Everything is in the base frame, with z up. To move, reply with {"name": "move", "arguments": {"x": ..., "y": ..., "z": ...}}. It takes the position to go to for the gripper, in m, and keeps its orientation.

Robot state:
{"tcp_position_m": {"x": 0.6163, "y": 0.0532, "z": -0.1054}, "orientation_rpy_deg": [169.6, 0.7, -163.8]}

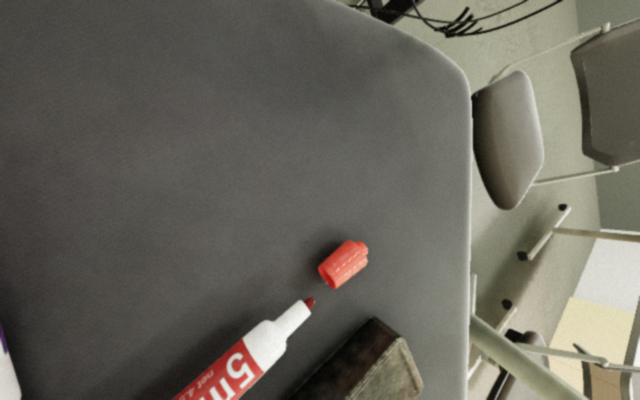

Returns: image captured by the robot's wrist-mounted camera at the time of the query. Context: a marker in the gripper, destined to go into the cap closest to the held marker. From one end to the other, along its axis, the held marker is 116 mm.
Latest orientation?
[169.6, 0.7, -163.8]

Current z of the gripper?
-0.1054 m
